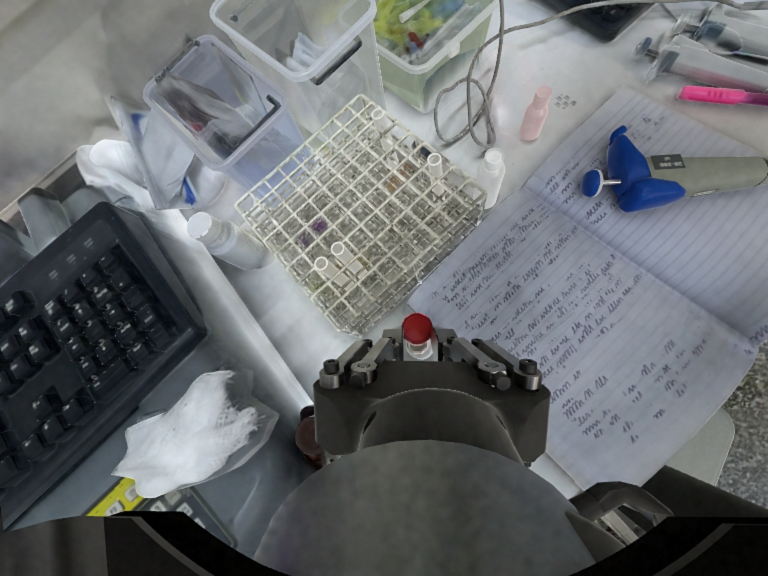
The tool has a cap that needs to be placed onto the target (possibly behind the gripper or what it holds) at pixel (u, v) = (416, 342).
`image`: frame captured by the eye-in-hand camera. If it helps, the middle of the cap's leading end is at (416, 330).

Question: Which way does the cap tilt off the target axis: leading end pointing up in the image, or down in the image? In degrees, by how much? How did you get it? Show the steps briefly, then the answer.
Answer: Leading end at (416, 330)
10 mm back along its center line: (416, 328)
If it were straight, that would be at (415, 328)
The difference has a component of 0.1 px up in the image
At about 1.38 px/mm, that's 0.1 / 1.38 = 0.1 mm
Its rear end leans asin(0.1 / 10) = 1° that way, so its leading end points down in the image
=> 1° down
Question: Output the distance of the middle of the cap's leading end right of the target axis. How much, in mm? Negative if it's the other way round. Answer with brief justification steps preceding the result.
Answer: Leading end at (416, 330), target at (416, 342)
Gap along the axis ≈ 19.9 mm
Pushed straight on, it lands at (418, 333)
Its miss has a component of 2.2 px right
Scale that way ≈ 1.23 px/mm
Offset = 2.2 / 1.23 = 1.8 mm
=> 1.8
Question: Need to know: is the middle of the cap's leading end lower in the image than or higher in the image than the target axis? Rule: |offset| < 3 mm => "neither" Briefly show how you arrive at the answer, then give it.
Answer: Leading end at (416, 330), target at (416, 342)
Gap along the axis ≈ 19.9 mm
Pushed straight on, it lands at (418, 333)
Its miss has a component of 9.1 px up in the image
Scale that way ≈ 1.24 px/mm
Offset = 9.1 / 1.24 = 7.3 mm
=> higher
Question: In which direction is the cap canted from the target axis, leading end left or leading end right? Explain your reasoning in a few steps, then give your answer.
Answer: Leading end at (416, 330)
10 mm back along its center line: (416, 328)
If it were straight, that would be at (415, 328)
The difference has a component of 1.5 px right
At about 1.38 px/mm, that's 1.5 / 1.38 = 1.1 mm
Its rear end leans asin(1.1 / 10) = 6° that way, so its leading end points left
=> left
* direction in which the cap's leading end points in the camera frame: [0.08, 0.26, 0.96]
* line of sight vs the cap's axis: 8°
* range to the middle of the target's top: 25.4 cm
